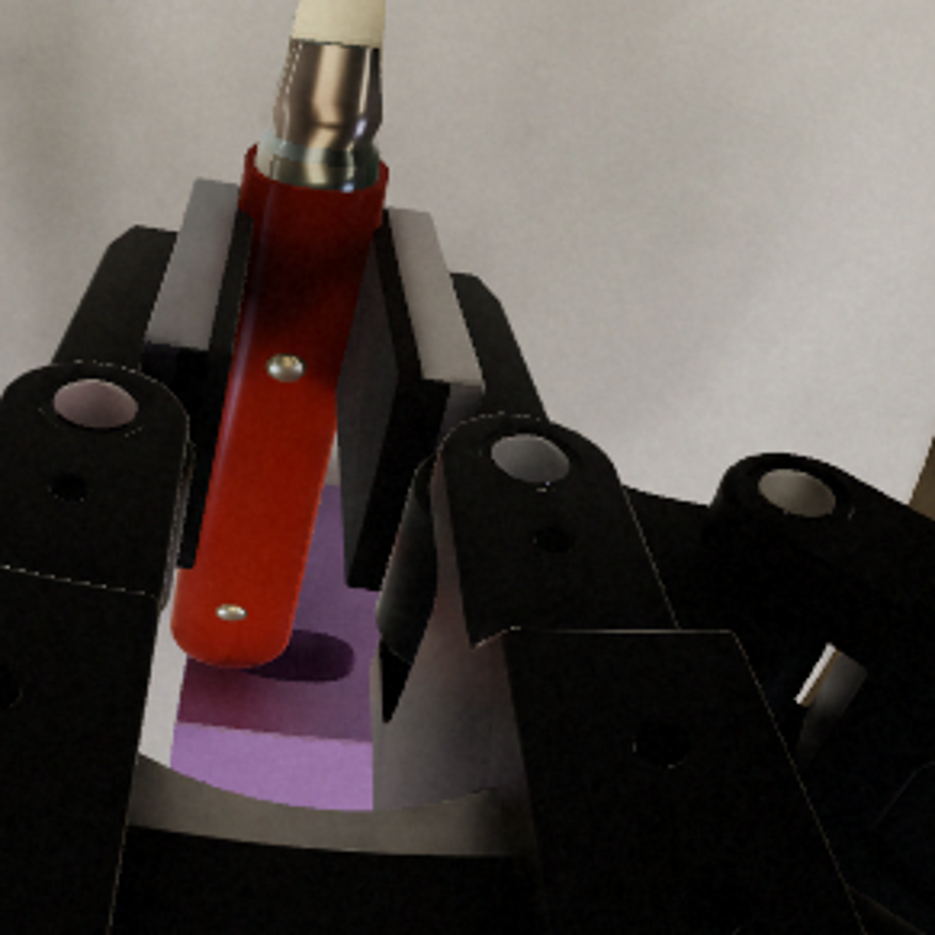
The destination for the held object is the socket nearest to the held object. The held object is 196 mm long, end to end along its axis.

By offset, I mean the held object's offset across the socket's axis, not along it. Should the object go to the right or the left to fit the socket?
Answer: It should go to the right.
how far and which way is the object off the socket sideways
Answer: 9.7 mm left
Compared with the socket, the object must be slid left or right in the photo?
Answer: Right
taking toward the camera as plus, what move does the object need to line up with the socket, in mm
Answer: -3.1 mm
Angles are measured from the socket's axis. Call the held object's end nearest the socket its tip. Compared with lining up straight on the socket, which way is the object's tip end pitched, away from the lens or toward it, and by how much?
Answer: Away from the lens, 11°
